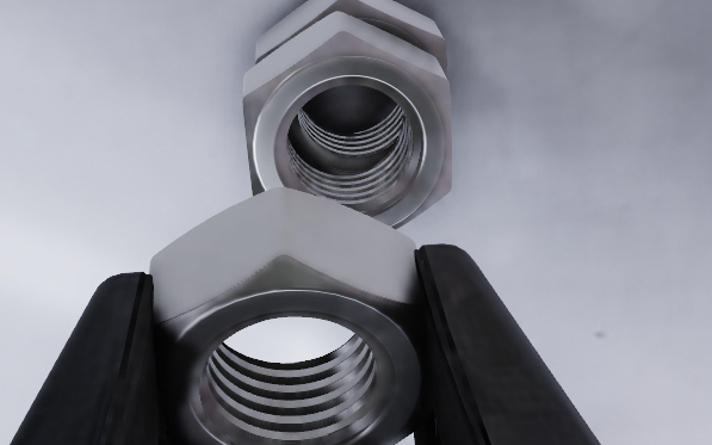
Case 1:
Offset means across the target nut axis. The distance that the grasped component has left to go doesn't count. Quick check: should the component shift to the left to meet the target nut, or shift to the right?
It should shift to the right.
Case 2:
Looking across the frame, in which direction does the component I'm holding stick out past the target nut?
To the left.
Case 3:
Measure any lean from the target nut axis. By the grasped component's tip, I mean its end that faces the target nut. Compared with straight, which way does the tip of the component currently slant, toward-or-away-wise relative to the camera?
Toward the camera
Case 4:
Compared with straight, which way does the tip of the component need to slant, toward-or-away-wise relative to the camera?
Away from the camera
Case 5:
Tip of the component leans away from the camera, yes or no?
No
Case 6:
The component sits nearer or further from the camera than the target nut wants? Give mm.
Further, 3.7 mm.
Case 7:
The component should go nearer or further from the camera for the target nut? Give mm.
Nearer, 3.7 mm.
